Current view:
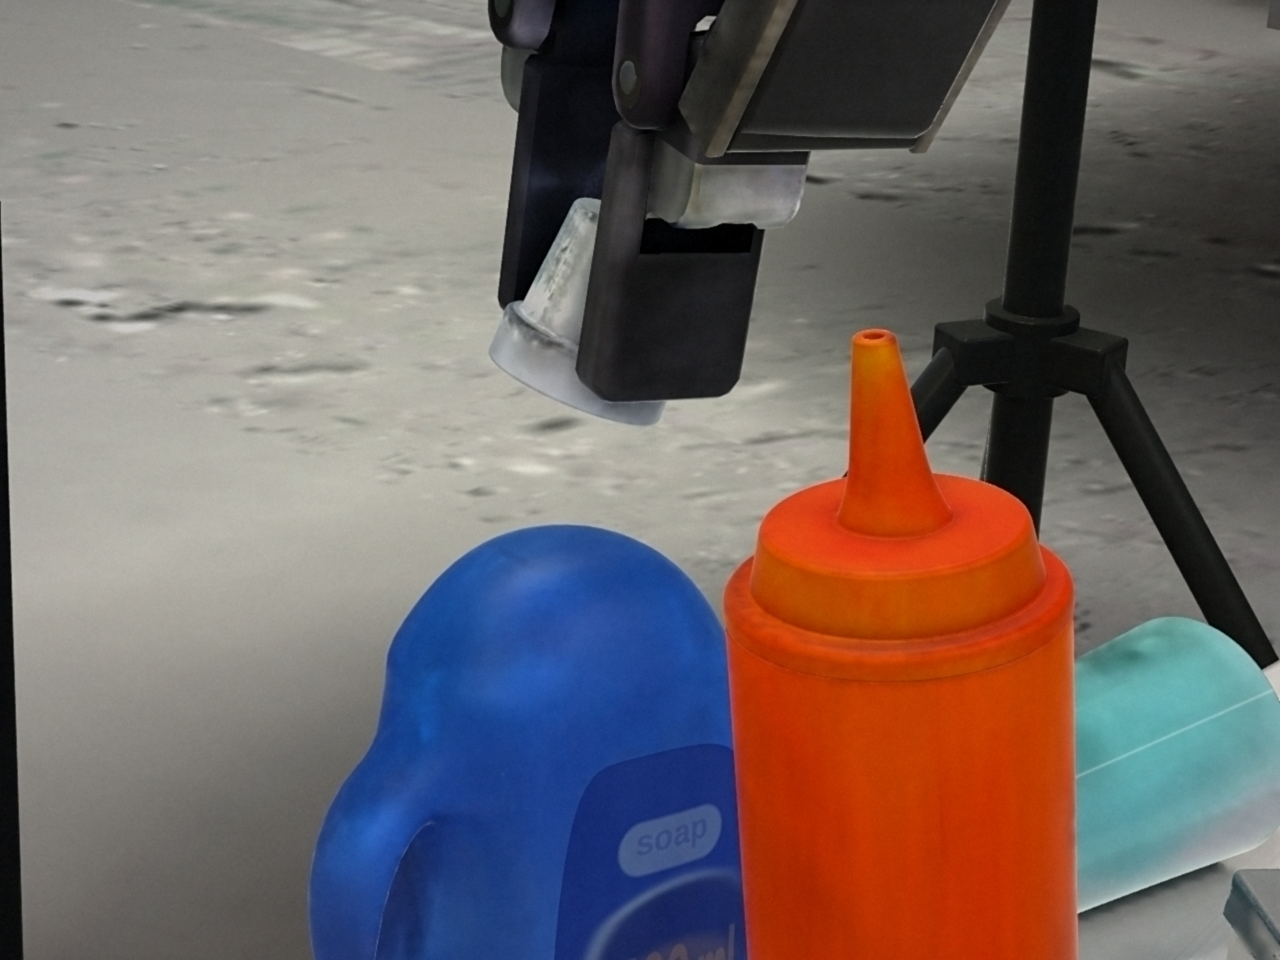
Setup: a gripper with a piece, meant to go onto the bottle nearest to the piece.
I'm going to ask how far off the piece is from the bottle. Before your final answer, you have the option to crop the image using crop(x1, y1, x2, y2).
crop(350, 230, 760, 640)
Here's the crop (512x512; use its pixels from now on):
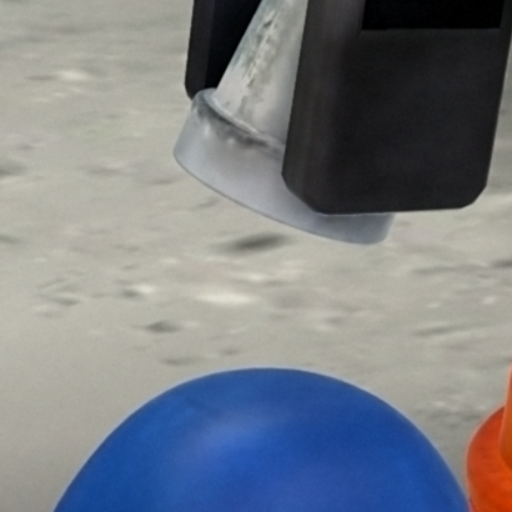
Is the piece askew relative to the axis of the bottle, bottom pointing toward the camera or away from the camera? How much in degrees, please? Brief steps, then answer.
If it were straight, the piece would be seen about 71° from end-on
It's seen about 77° from end-on
Its upper end leans 77 - 71 = 6° away from the camera, so its bottom points toward the camera
So: 6 degrees toward
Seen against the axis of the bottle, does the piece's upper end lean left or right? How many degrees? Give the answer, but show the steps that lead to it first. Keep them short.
Bottom at (278,195)
10 mm back along its center line: (313,113)
If it were straight, that would be at (283,109)
The difference has a component of 30.3 px right
At about 9.16 px/mm, that's 30.3 / 9.16 = 3.3 mm
Its upper end leans asin(3.3 / 10) = 19° that way, so its bottom points left
So: 19 degrees right
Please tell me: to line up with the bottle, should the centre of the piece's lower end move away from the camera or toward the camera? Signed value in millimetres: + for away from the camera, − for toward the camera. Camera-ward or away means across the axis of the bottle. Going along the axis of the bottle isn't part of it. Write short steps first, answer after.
Bottom at (278,195), bottle at (255,385)
Gap along the axis ≈ 24.2 mm
Pushed straight on, it lands at (268,399)
Its miss has a component of 12.5 px toward the camera
Scale that way ≈ 3.35 px/mm
Offset = 12.5 / 3.35 = 3.7 mm
So: 3.7
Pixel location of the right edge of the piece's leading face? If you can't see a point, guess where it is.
(385,238)
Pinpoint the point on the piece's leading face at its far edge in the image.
(276,168)
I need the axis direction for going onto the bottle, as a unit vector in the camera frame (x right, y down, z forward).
[-0.05, 0.93, 0.36]
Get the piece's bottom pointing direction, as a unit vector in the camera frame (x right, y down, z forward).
[-0.38, 0.89, 0.24]
